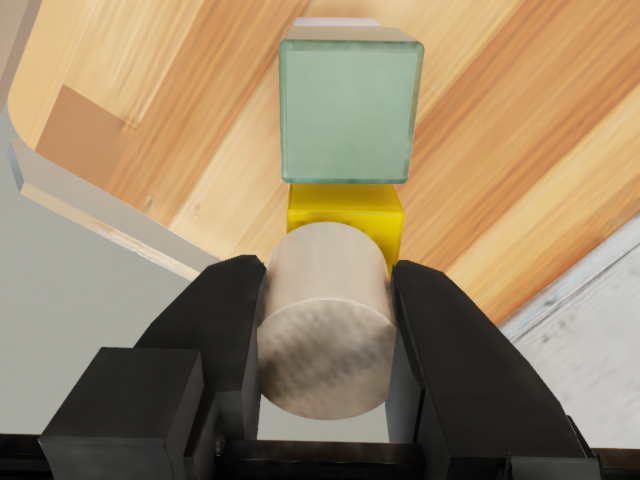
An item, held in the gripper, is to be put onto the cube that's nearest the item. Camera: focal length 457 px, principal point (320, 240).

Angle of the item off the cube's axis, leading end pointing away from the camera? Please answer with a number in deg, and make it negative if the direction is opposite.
4
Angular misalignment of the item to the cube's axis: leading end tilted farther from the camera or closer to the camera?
farther
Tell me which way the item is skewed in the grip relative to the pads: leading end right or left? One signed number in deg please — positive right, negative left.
0
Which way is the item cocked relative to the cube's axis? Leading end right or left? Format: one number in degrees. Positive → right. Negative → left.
1
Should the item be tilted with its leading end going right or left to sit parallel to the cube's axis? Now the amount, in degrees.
1 degree left
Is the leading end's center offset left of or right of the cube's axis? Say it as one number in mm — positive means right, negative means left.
-4.2
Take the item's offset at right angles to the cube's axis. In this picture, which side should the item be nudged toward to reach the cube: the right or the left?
It should be nudged toward the right.
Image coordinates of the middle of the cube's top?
(342, 262)
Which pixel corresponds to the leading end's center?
(326, 275)
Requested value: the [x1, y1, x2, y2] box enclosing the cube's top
[285, 210, 406, 308]
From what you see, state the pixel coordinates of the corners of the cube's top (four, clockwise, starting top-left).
(285, 210), (406, 213), (392, 308), (285, 305)
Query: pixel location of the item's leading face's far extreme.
(329, 324)
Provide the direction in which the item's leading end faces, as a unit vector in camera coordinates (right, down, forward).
[0.01, -0.46, 0.89]
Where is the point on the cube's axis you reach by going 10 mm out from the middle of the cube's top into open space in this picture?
(344, 286)
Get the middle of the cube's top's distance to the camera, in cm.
11.3 cm
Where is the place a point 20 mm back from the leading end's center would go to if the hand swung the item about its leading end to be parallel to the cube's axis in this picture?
(328, 334)
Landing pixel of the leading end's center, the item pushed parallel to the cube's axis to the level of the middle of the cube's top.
(325, 262)
